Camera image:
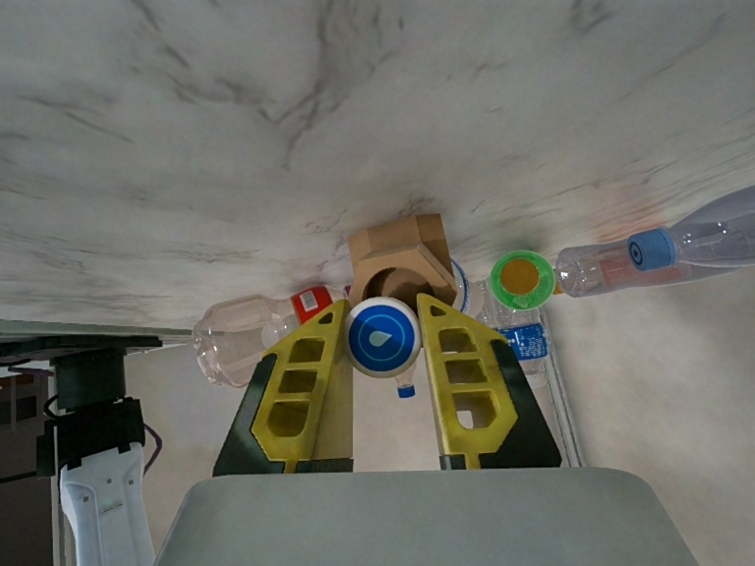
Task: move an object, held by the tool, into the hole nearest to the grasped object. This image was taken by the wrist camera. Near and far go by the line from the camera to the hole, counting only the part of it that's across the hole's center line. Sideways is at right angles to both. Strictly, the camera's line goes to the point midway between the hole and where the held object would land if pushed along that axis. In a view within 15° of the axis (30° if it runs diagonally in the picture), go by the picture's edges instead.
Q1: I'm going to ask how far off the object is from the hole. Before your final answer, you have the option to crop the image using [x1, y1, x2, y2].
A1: [300, 240, 470, 410]
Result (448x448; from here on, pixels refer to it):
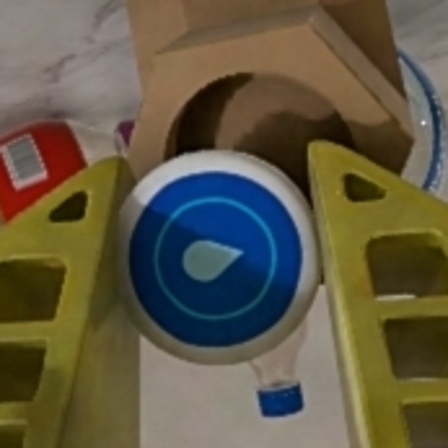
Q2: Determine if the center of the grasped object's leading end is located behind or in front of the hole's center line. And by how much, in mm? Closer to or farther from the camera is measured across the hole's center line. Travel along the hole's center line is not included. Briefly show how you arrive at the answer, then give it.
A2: Leading end at (220, 248), hole at (258, 167)
Gap along the axis ≈ 10.3 mm
Pushed straight in, it lands at (230, 225)
Its miss has a component of 64.2 px away from the viewer
Scale that way ≈ 5.59 px/mm
Offset = 64.2 / 5.59 = 11.5 mm
Final answer: 11.5 mm behind
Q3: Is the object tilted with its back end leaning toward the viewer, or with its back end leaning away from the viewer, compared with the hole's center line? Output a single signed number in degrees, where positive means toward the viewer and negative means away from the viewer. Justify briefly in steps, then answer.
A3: If it were straight, the object would be seen about 25° from end-on
It's seen about 6° from end-on
Its back end leans 25 - 6 = 19° toward the viewer, so its leading end points away from the viewer
Final answer: 19
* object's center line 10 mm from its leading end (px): (216, 254)
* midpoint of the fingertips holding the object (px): (212, 164)
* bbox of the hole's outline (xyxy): [163, 71, 358, 258]
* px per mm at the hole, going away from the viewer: 5.7
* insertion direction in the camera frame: [0.19, -0.23, 0.95]
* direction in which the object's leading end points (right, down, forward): [0.07, 0.07, 0.99]
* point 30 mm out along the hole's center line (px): (229, 234)
